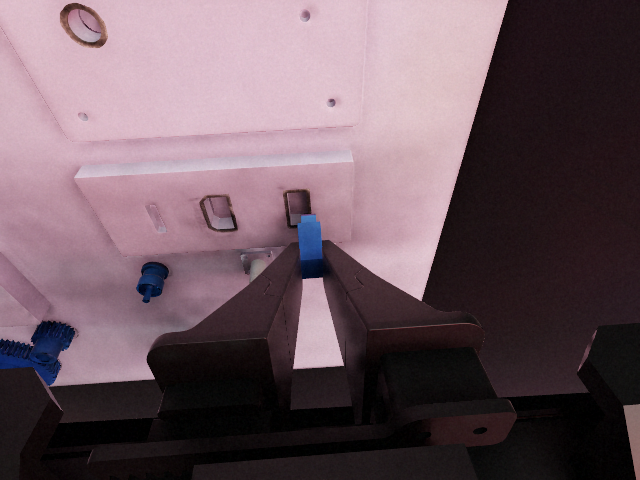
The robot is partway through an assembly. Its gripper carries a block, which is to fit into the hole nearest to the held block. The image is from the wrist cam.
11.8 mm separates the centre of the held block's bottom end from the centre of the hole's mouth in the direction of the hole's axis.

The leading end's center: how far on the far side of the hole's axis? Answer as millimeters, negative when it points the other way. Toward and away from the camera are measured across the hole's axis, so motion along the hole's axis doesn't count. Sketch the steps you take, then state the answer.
Leading end at (309, 231), hole at (298, 209)
Gap along the axis ≈ 11.8 mm
Pushed straight in, it lands at (308, 213)
Its miss has a component of 4.4 px farther from the camera
Scale that way ≈ 1.59 px/mm
Offset = 4.4 / 1.59 = 2.8 mm
Answer: 2.8
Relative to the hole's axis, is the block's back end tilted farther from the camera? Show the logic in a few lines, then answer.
Leading end at (309, 231)
20 mm back along its center line: (311, 258)
If it were straight, that would be at (311, 265)
The difference has a component of 6.0 px closer to the camera
At about 1.58 px/mm, that's 6.0 / 1.58 = 3.8 mm
Its back end leans asin(3.8 / 20) = 11° that way, so its leading end points farther from the camera
Answer: No
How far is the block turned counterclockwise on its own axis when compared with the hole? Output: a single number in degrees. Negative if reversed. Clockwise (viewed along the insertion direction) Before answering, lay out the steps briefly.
Across its leading end, its midline runs from (302, 231) to (316, 230)
Matched to the hole, that would run from (302, 231) to (316, 230)
So it's rolled about 0°
Answer: 0
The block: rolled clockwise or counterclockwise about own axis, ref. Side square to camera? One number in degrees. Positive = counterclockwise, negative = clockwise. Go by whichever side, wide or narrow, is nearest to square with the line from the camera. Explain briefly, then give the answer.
Across its leading end, its midline runs from (302, 231) to (316, 230)
Square to the camera, that would run from (302, 231) to (316, 230)
So it's rolled about 0°
Answer: 0
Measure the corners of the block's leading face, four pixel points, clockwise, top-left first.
(300, 214), (315, 213), (317, 247), (303, 248)
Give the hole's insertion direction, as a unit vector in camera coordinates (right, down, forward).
[-0.06, -0.72, 0.69]
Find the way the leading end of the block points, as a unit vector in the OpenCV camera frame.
[-0.06, -0.58, 0.81]
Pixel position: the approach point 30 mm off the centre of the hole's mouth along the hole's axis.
(299, 258)
